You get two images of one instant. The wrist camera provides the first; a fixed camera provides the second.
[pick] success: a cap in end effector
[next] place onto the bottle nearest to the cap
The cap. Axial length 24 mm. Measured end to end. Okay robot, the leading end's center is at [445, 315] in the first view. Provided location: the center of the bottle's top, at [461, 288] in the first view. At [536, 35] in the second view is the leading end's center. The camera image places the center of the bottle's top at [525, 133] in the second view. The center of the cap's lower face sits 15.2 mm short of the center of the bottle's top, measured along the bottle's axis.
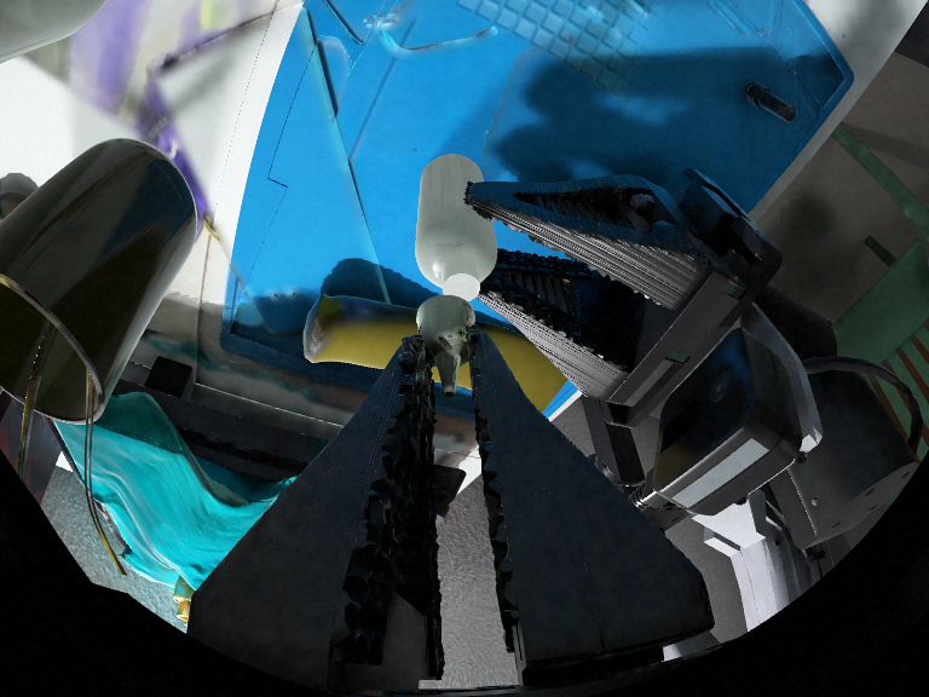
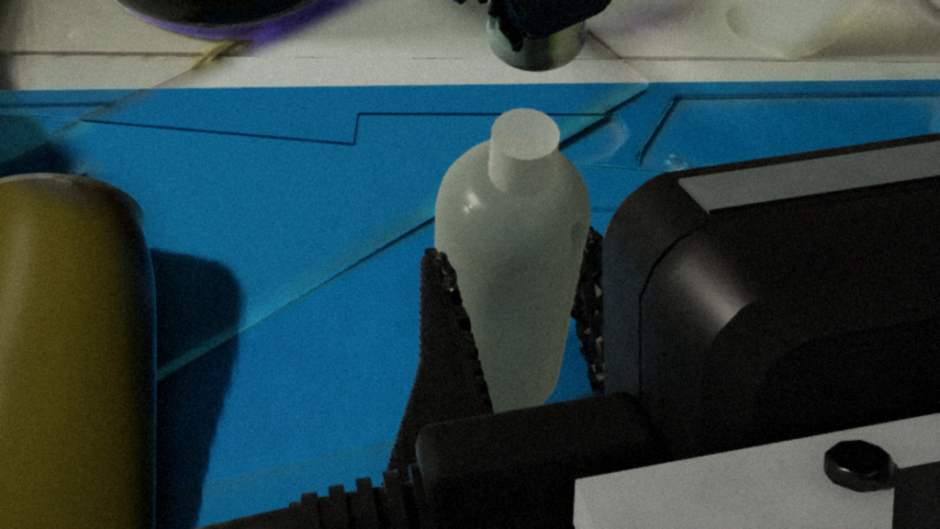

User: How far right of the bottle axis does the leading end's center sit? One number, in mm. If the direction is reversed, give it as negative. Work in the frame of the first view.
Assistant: -4.6
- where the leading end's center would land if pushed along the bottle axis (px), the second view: [528, 106]
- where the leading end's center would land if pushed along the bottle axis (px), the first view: [444, 279]
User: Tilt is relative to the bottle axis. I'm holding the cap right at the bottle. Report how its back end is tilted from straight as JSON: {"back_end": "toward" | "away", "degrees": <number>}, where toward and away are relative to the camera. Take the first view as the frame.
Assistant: {"back_end": "away", "degrees": 4}
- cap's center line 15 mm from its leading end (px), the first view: [447, 362]
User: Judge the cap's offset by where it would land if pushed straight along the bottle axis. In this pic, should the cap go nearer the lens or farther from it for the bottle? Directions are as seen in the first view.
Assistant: Farther
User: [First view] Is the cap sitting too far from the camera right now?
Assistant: No
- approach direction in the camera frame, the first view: [-0.05, -0.72, 0.69]
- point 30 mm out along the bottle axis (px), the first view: [467, 367]
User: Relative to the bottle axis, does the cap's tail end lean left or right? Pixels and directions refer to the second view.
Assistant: left
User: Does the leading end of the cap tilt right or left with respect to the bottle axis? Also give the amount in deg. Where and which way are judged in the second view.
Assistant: 3° right
